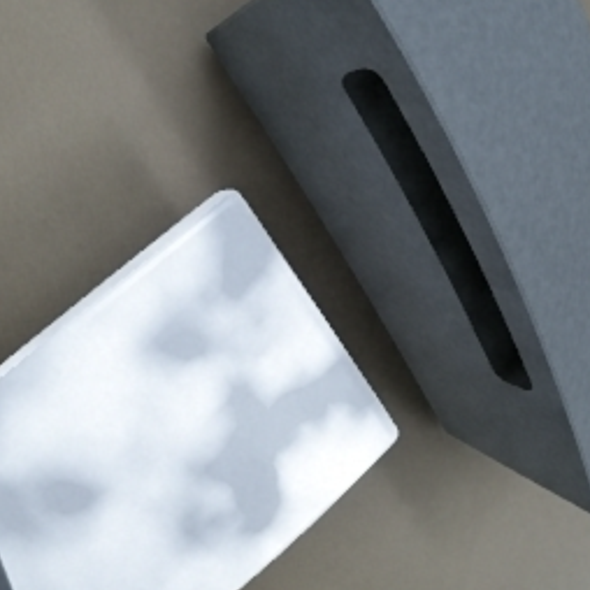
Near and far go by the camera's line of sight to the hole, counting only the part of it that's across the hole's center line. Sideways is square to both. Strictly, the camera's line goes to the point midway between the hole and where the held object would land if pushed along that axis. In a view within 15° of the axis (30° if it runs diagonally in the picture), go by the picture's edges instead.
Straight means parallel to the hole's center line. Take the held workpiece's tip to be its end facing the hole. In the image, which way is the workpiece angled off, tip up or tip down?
Tip up

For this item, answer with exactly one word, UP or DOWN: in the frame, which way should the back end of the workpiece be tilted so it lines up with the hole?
UP

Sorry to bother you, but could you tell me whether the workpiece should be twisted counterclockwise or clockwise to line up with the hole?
Clockwise

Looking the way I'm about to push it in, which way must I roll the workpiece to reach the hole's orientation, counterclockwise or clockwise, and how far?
Clockwise, 2°.

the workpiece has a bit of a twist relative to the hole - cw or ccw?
ccw

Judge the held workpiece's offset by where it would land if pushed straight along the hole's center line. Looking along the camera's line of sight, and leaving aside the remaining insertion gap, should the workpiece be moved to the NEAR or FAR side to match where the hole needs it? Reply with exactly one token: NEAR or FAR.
NEAR

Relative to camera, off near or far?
Far

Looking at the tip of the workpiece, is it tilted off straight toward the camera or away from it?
Away

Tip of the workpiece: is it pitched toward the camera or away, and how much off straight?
Away, 5°
